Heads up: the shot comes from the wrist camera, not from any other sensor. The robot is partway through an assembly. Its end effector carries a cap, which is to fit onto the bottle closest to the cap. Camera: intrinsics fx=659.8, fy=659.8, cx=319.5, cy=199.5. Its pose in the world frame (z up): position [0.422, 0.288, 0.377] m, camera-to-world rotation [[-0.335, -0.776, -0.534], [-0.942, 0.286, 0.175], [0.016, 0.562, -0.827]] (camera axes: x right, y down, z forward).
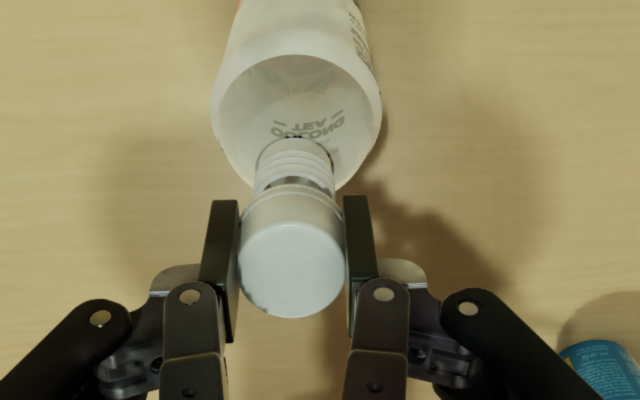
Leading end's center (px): (292, 234)
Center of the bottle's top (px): (293, 204)
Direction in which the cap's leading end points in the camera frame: [-0.02, -0.39, 0.92]
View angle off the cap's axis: 26°
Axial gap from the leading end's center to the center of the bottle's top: 15.2 mm
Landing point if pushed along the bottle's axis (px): (293, 205)
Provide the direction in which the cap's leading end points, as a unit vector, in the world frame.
[-0.18, 0.07, -0.98]
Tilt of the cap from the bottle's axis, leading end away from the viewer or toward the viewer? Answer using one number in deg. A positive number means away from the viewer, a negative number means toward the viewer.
11
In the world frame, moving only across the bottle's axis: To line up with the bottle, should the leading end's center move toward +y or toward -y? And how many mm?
0.1 mm -y
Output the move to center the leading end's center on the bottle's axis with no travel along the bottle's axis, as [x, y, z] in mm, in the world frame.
[0.1, -0.1, 0.0]
